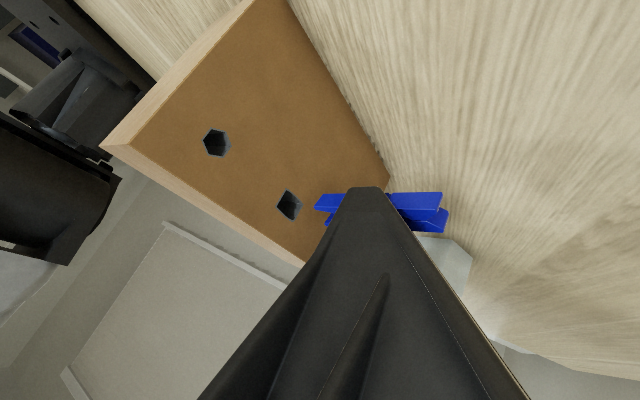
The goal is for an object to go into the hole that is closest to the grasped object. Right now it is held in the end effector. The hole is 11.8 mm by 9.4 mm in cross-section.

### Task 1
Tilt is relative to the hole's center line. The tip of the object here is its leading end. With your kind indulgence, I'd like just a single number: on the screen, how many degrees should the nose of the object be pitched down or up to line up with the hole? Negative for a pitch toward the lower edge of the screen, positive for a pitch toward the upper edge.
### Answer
+8.0°
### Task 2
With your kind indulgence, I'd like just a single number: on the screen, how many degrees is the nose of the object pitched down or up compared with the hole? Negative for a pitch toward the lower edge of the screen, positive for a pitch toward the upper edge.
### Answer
-8.0°
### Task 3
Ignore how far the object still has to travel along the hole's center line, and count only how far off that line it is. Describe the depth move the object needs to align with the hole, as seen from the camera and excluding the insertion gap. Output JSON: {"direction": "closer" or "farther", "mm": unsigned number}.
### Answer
{"direction": "closer", "mm": 2.3}
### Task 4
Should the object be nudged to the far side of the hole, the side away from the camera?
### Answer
No
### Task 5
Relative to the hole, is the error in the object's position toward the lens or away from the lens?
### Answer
Away from the lens
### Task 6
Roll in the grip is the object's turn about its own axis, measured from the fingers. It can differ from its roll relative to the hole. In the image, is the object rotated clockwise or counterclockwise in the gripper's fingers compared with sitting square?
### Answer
clockwise
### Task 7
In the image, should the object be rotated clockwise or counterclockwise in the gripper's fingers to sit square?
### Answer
counterclockwise
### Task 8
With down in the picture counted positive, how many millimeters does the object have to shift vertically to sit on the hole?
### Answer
1.2 mm
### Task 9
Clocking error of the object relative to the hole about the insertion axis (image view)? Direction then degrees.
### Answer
CW 16.5 deg
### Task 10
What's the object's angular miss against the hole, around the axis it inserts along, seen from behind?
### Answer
16.5 degrees clockwise
